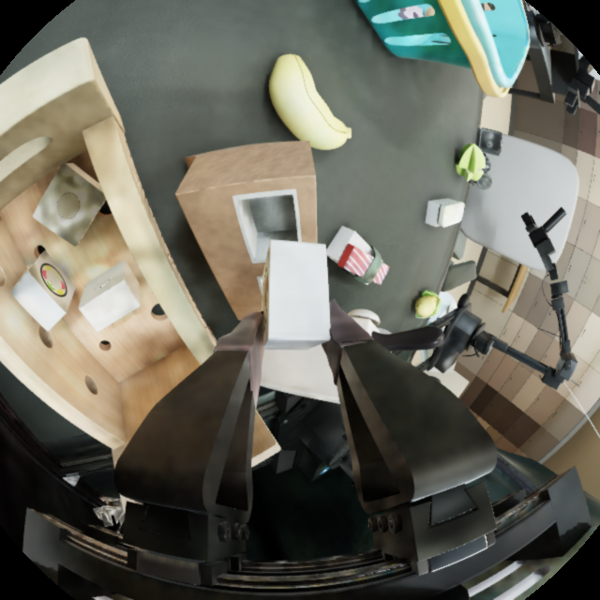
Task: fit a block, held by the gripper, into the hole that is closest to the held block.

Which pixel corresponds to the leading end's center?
(290, 260)
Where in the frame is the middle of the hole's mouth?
(271, 230)
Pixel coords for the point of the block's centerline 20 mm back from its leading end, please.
(290, 304)
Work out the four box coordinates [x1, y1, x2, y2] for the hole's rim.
[236, 194, 299, 260]
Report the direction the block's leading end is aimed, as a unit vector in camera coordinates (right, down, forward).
[-0.02, -0.96, 0.28]
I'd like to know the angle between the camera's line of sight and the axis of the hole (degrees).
42
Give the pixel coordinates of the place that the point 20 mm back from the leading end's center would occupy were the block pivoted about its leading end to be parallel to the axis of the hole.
(291, 298)
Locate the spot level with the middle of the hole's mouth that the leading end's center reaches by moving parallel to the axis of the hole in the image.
(289, 230)
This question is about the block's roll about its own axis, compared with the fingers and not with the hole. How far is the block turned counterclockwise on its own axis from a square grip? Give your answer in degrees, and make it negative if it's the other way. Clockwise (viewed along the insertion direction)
-10
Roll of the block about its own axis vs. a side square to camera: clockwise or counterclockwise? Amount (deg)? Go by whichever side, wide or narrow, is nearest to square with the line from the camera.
10° clockwise
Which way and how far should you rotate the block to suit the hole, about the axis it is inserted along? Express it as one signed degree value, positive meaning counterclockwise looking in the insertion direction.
+15°
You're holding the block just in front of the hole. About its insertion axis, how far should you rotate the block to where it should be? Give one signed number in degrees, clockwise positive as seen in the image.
-15°
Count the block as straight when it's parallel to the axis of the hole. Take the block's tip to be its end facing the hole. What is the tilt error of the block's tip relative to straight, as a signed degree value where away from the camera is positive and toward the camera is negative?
-16°
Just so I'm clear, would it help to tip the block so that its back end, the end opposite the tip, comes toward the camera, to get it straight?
Yes
